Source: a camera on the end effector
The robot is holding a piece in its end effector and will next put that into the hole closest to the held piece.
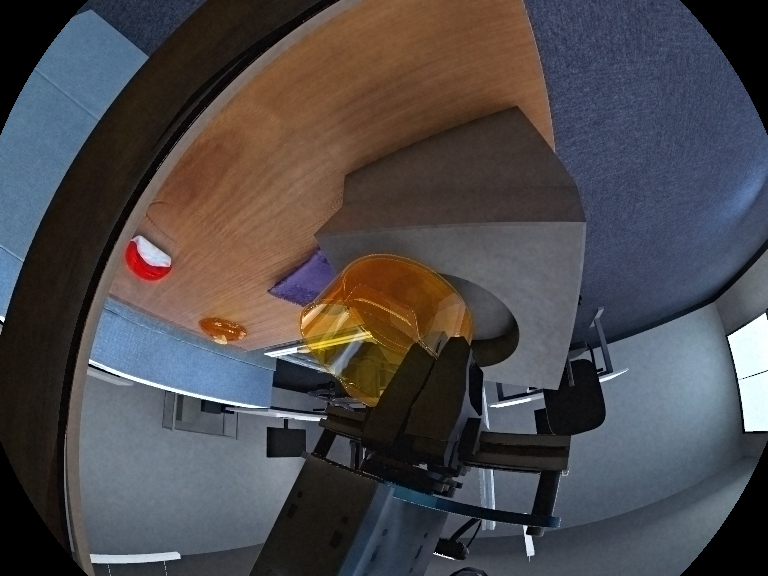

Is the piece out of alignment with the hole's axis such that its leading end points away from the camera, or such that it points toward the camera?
Away
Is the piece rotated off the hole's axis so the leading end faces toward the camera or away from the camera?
Away
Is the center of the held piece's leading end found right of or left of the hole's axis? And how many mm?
Left, 25.7 mm
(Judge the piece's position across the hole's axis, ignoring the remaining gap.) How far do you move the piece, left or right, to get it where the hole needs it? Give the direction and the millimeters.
25.7 mm right
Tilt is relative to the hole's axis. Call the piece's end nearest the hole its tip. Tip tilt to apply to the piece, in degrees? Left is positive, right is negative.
+2°
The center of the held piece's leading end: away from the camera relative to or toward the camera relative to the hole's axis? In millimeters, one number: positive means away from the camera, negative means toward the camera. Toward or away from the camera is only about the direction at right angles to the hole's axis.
-2.8
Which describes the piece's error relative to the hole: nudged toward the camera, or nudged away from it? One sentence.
It's nudged toward the camera.
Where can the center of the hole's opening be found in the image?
(446, 328)
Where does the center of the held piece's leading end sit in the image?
(403, 313)
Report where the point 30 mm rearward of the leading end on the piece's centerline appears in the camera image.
(378, 354)
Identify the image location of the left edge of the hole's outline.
(380, 298)
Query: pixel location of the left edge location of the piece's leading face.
(342, 283)
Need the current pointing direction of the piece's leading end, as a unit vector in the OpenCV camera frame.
[0.45, -0.62, 0.64]
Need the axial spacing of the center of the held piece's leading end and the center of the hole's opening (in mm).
4.7 mm
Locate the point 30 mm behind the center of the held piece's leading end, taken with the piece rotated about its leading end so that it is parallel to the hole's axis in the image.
(380, 357)
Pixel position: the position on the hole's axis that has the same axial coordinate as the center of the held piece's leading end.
(444, 334)
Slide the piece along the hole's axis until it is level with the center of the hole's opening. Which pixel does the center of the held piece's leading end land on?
(406, 307)
